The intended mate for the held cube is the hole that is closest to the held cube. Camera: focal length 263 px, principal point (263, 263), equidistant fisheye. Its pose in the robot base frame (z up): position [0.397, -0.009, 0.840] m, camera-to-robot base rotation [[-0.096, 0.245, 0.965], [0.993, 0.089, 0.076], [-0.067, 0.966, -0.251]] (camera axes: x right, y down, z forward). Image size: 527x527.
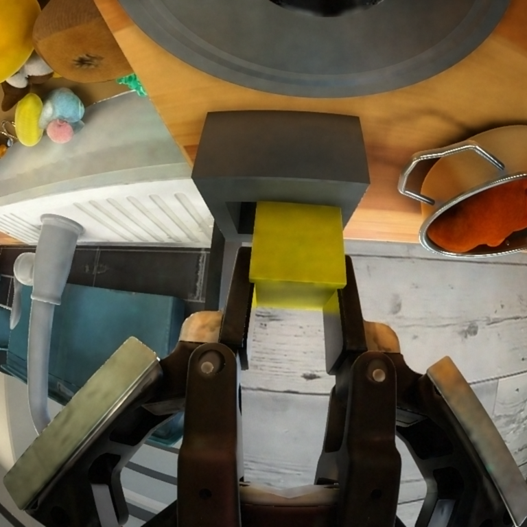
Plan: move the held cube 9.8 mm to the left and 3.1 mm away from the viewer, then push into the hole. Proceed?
Not yet. Swing the held cube's tail end 10.3° away from the viewer, pivoting on its leading end. Turn it 2.6° anticlockwise, as seen from its tail end. Then make that move, and slide it straight in.
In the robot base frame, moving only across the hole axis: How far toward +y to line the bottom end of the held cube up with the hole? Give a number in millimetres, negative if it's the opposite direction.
-9.2
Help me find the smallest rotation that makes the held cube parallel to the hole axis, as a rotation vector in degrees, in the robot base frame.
[-1, 10, 0]
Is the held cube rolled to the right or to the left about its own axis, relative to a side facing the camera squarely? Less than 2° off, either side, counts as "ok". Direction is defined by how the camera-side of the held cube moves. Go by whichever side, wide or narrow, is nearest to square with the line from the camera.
Right
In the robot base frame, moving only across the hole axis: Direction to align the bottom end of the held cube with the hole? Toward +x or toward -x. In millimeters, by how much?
4.5 mm +x
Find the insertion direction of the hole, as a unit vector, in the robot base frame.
[0.00, 0.00, -1.00]
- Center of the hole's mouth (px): (270, 221)
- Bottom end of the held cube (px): (295, 226)
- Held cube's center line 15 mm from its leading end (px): (294, 261)
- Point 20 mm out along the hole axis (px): (267, 269)
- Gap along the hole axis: 3.3 mm
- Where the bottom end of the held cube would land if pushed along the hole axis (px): (295, 219)
